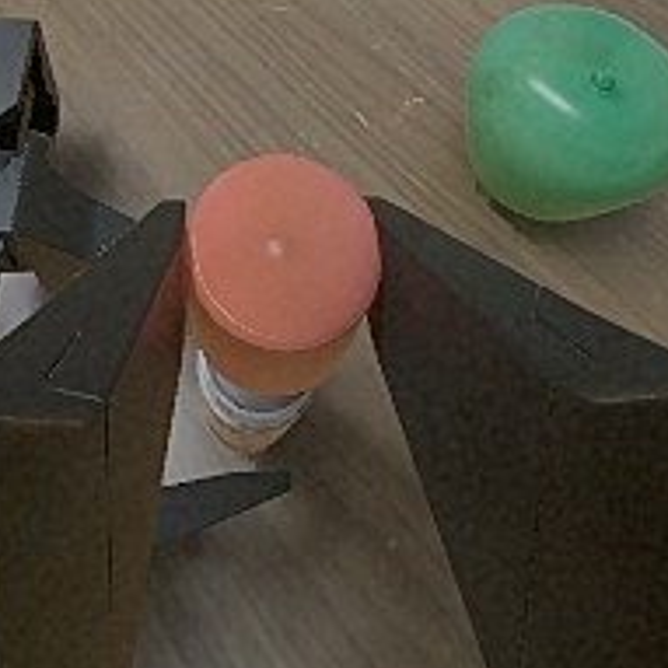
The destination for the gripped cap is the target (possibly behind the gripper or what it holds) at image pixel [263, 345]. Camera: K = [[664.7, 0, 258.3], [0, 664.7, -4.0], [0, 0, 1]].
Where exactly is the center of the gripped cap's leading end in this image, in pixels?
(272, 300)

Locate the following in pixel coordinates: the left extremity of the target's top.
(200, 345)

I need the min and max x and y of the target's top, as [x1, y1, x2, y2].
[200, 280, 324, 418]

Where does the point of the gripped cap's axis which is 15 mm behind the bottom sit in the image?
(279, 267)

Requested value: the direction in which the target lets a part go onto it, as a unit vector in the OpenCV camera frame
[-0.05, 0.60, 0.80]

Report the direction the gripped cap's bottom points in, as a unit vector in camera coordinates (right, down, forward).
[-0.05, 0.67, 0.74]

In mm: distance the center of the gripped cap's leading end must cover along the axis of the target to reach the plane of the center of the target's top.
Unclear from nearly end-on: probably 23 to 39 mm. A look from the side would help.

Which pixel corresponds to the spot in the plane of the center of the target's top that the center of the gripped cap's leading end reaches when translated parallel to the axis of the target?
(263, 336)

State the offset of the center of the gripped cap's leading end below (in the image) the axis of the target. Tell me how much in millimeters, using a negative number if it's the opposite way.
-1.7

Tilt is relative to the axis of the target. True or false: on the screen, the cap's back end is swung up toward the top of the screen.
True
